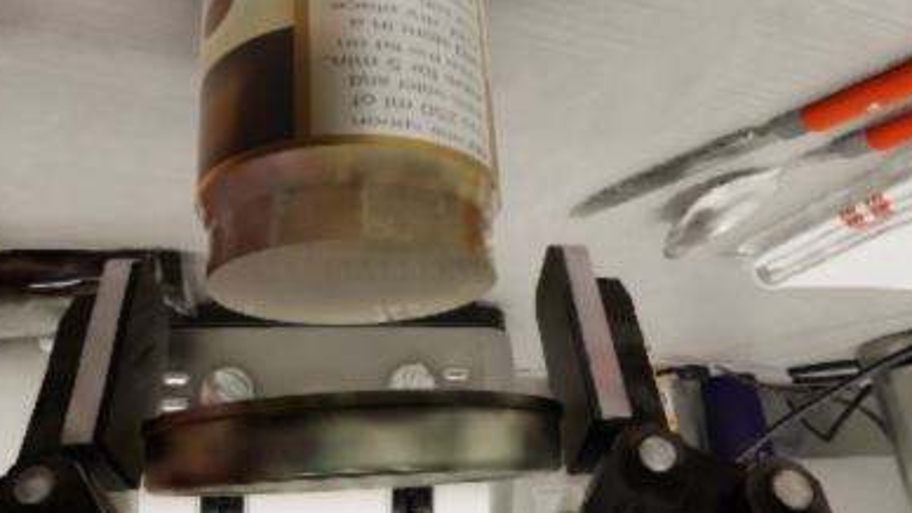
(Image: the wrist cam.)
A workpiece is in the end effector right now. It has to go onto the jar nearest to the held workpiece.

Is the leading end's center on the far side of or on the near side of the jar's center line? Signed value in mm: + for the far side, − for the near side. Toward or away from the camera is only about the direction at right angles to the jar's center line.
-29

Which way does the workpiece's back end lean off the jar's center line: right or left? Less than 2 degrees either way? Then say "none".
none
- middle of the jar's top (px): x=353, y=289
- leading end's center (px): x=356, y=420
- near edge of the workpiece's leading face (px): x=355, y=389
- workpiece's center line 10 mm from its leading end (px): x=358, y=476
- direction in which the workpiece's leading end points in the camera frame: [-0.06, -0.96, 0.29]
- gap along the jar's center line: 34 mm
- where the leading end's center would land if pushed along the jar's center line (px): x=351, y=247
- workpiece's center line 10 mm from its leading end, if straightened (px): x=358, y=476
